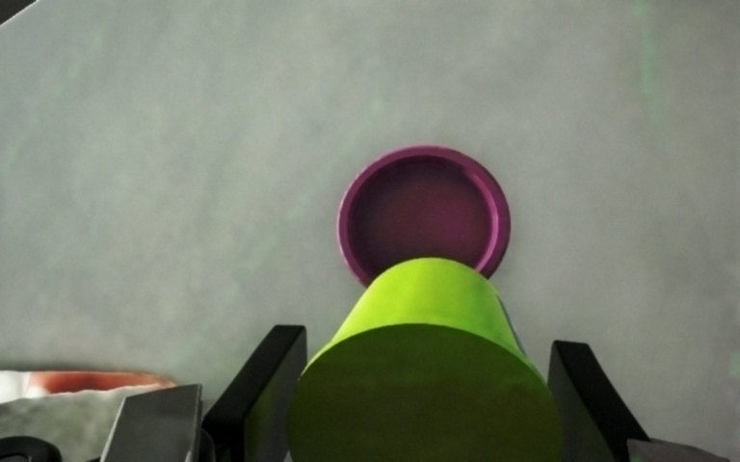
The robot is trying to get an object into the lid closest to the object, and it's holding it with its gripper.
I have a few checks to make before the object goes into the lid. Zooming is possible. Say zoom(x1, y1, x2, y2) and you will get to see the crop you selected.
zoom(190, 2, 650, 462)
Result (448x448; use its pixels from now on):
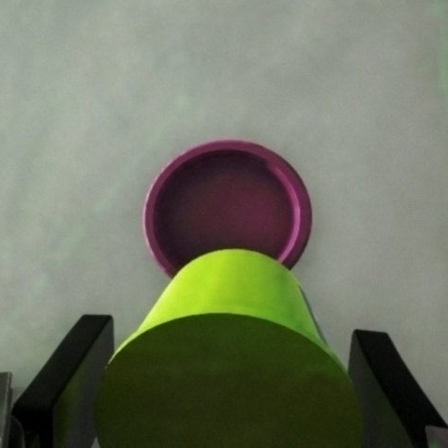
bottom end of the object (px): (234, 309)
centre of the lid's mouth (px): (224, 216)
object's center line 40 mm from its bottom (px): (233, 403)

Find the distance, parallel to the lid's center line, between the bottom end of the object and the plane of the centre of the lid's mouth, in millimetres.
Hard to tell when looking along the axis: probably 0 to 15 mm. A side view would help.
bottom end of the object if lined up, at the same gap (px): (219, 211)
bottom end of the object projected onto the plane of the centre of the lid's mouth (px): (237, 307)

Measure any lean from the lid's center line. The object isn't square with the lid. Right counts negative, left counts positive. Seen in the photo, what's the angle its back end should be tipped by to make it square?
4°

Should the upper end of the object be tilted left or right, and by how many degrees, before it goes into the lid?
Left, 4 degrees

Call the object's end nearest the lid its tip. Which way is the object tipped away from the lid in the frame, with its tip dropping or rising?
rising

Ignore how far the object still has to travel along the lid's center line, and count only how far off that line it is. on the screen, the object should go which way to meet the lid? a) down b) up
b

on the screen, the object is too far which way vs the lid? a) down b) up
a

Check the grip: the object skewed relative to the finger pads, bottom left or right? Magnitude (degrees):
0 degrees

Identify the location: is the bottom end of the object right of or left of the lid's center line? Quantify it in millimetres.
right, 4 mm

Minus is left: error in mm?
4 mm
